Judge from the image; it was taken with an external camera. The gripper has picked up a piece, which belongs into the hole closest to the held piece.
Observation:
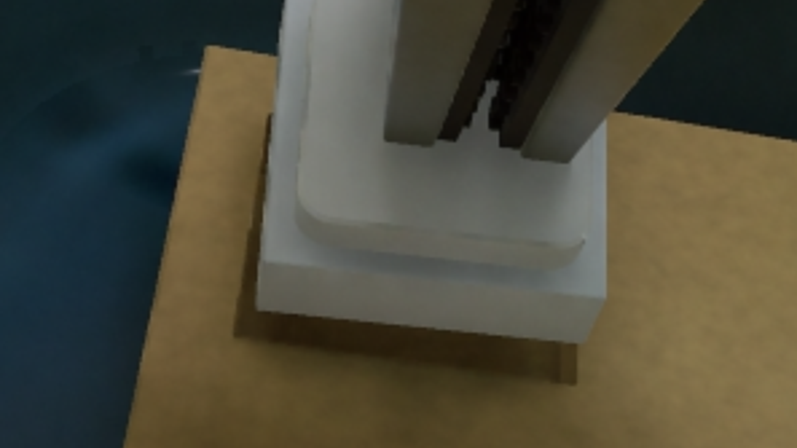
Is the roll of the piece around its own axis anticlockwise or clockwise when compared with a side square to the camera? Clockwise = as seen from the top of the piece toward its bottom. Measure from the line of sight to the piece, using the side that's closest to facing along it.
Anticlockwise

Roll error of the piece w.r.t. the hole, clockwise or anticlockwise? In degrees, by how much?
Anticlockwise, 3.1°

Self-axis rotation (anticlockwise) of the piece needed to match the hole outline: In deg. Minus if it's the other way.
-3.1

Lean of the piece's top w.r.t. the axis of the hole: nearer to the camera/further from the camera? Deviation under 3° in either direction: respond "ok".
Nearer

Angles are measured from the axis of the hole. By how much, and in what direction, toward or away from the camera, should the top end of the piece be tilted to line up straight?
17.3° away from the camera

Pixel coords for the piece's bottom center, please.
(428, 186)

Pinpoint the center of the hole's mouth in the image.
(415, 243)

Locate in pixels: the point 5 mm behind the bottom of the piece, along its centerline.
(436, 159)

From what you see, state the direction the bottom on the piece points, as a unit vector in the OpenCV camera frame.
[-0.21, 0.44, 0.87]

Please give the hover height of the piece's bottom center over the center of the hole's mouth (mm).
7.8 mm

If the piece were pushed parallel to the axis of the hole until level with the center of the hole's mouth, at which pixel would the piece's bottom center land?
(416, 243)

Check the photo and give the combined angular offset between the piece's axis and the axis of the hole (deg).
17.4°
